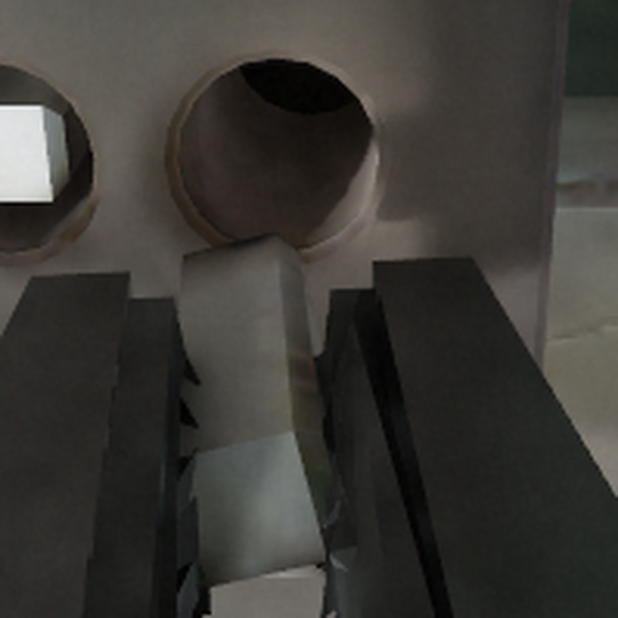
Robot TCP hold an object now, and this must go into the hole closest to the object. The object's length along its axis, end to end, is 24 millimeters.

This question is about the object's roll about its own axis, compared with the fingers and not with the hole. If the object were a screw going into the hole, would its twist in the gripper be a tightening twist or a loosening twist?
It would be a loosening twist of 11.8 degrees.
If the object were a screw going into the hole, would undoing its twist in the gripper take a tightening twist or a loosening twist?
It would take a tightening twist of 11.8 degrees.
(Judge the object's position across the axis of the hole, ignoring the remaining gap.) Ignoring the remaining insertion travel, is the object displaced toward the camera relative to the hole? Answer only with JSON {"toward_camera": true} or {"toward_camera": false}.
{"toward_camera": false}
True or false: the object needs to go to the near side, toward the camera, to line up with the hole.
True
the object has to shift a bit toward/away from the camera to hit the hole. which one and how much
toward, 2.8 mm
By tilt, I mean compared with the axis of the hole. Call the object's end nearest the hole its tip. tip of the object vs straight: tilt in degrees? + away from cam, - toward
+4.0°
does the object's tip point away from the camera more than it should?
yes
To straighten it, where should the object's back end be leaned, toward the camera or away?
It should be leaned away from the camera.
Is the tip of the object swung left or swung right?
It's swung left.
